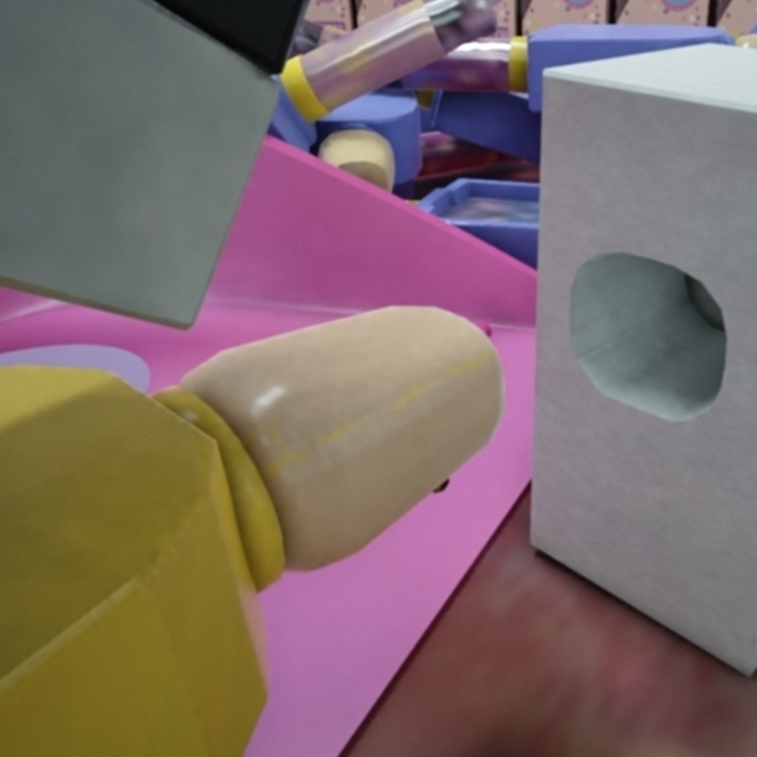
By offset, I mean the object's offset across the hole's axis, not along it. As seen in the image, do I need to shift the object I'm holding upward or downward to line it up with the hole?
downward

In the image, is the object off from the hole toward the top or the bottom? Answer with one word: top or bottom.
top

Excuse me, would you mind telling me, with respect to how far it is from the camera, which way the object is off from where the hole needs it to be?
Too far from the camera

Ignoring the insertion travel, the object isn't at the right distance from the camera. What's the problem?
It's too far from the camera.
